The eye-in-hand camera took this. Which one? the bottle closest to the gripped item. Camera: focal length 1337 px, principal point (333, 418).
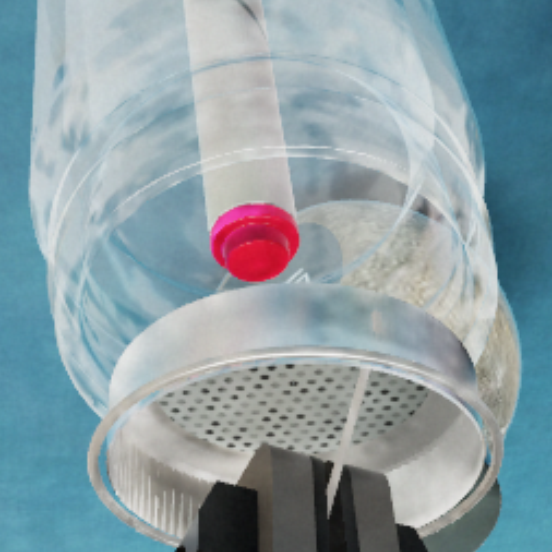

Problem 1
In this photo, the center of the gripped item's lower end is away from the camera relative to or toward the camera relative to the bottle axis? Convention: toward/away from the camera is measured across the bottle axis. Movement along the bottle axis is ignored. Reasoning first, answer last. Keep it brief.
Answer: Leading end at (293, 380), bottle at (281, 326)
Gap along the axis ≈ 9.9 mm
Pushed straight in, it lands at (285, 329)
Its miss has a component of 3.4 px away from the camera
Scale that way ≈ 5.56 px/mm
Offset = 3.4 / 5.56 = 0.6 mm
Final answer: away
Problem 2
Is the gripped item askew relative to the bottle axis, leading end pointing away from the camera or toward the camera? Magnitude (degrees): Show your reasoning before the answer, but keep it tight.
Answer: Leading end at (293, 380)
10 mm back along its center line: (296, 446)
If it were straight, that would be at (302, 436)
The difference has a component of 10.6 px away from the camera
At about 5.49 px/mm, that's 10.6 / 5.49 = 1.9 mm
Its rear end leans asin(1.9 / 10) = 11° that way, so its leading end points toward the camera
Final answer: 11 degrees toward
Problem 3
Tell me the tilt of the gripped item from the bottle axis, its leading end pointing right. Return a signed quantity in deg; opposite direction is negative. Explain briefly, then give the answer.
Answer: Leading end at (293, 380)
10 mm back along its center line: (296, 446)
If it were straight, that would be at (302, 436)
The difference has a component of 7.7 px left
At about 8.06 px/mm, that's 7.7 / 8.06 = 1.0 mm
Its rear end leans asin(1.0 / 10) = 6° that way, so its leading end points right
Final answer: 6
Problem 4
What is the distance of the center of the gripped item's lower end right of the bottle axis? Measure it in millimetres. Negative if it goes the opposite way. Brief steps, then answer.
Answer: Leading end at (293, 380), bottle at (281, 326)
Gap along the axis ≈ 9.9 mm
Pushed straight in, it lands at (285, 329)
Its miss has a component of 3.8 px right
Scale that way ≈ 7.49 px/mm
Offset = 3.8 / 7.49 = 0.5 mm
Final answer: 0.5
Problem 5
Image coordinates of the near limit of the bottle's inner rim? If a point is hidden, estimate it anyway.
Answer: (254, 160)
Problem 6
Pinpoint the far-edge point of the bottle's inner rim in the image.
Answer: (302, 460)
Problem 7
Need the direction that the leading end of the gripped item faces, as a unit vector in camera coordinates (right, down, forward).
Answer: [-0.05, -0.84, 0.54]
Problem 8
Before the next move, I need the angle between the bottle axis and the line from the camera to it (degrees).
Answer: 42
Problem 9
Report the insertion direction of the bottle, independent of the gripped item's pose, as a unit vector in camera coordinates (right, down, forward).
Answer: [-0.13, -0.71, 0.69]
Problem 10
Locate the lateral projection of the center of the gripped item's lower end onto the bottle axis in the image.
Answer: (289, 377)
